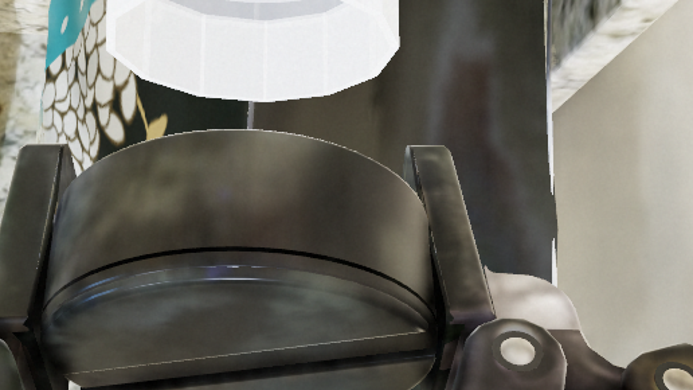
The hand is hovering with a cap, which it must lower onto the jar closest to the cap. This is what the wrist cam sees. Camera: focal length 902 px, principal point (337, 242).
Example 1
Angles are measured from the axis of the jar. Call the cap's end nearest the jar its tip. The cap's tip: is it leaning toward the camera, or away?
away
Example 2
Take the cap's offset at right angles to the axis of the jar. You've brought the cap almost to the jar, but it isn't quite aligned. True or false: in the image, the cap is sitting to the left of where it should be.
True
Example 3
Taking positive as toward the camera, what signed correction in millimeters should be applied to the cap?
-7.3 mm
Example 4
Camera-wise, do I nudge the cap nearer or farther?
farther
